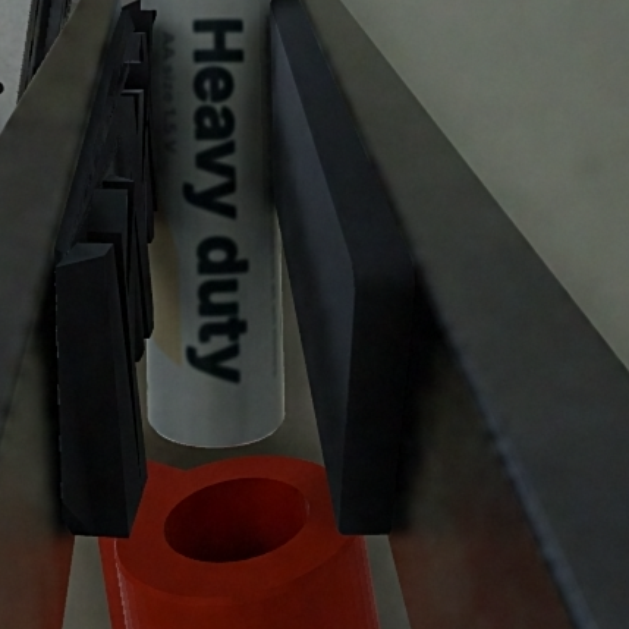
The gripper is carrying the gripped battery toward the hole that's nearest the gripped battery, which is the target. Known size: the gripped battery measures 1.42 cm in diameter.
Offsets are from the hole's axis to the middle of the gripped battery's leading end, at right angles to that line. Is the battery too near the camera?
Yes

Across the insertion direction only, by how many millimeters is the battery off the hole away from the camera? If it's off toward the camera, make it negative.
-2.7 mm

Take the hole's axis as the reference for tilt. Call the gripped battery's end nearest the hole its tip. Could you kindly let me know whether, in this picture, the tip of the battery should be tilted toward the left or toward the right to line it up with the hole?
The tip should be tilted toward the right.
